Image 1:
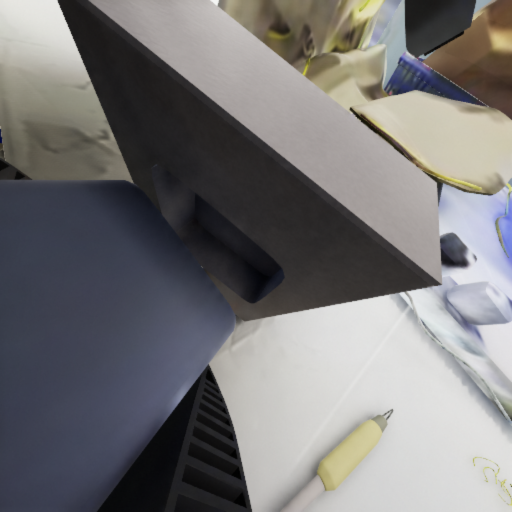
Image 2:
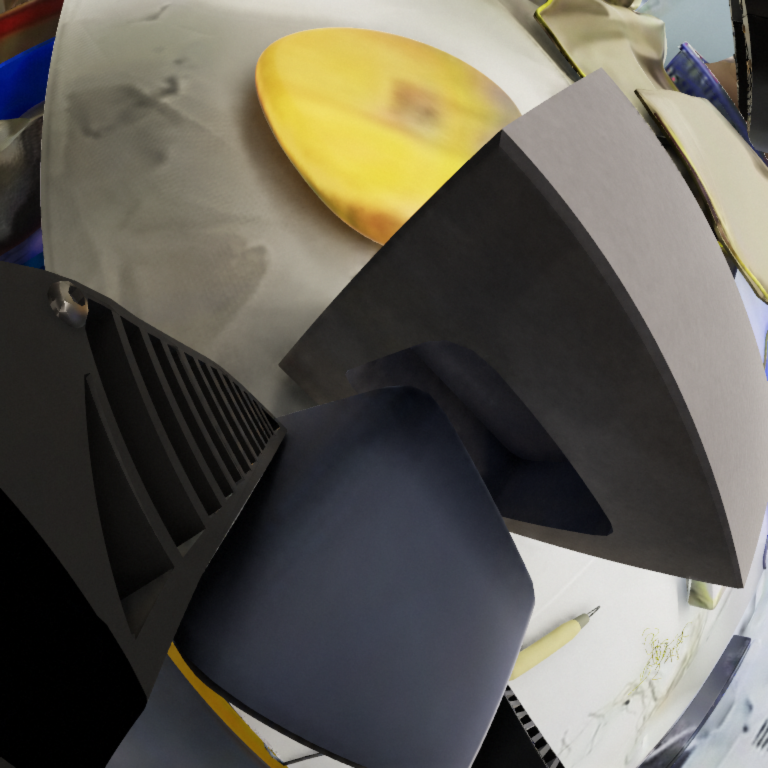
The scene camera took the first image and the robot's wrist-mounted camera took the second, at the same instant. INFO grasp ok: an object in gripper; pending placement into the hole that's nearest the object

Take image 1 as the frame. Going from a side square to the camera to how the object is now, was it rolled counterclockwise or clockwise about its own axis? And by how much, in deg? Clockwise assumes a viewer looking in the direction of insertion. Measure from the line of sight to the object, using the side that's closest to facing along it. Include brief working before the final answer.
Across its leading end, its midline runs from [122, 224] to [215, 340]
Square to the camera, that would run from [125, 216] to [207, 341]
So it's rolled about 12° counterclockwise
Answer: Counterclockwise, 12°
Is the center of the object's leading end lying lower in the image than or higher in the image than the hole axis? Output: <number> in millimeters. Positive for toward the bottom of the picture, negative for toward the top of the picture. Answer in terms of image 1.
-4.4
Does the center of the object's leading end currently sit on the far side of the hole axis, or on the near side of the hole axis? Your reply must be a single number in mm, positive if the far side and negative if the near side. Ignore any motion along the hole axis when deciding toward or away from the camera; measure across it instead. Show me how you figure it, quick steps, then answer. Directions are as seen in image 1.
Image 1: leading end at [168, 282], hole at [213, 253]
Image 2: leading end at [398, 515], hole at [474, 455]
Let g be the gap along the axis, d the offset away from image 1's camera, and s the offset downward in image 1
s ≈ -4.4 mm
In image 1 it looks 21.5 mm out along the axis: 0.93 g + 0.37 d + 0.01 s = 21.5
In image 2 it looks -5.9 mm across the axis (right is positive): -0.72 d + 0.7 s = -5.9
Solving: g = 21.6 mm, d = 3.9 mm
Answer: 3.9
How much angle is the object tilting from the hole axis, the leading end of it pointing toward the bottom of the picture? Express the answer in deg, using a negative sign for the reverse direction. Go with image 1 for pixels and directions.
13
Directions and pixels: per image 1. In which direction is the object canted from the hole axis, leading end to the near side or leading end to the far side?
Far side
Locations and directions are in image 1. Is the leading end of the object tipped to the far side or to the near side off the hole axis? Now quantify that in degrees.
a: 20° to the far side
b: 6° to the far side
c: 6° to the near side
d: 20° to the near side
a
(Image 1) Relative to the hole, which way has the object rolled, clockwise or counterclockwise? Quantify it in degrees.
Clockwise, 8°
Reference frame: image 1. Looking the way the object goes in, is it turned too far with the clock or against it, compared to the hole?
With it
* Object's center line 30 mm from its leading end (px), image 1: [69, 338]
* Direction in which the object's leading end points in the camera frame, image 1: [0.48, -0.38, 0.79]
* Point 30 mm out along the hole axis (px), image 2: [396, 561]
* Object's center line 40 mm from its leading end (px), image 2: [287, 666]
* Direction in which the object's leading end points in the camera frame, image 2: [0.51, -0.53, 0.68]
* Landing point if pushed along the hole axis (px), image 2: [453, 440]
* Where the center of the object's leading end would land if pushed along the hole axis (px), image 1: [204, 248]
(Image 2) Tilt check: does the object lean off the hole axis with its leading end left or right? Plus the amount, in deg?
Left, 4°
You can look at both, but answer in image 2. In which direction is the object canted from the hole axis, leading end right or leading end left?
Left
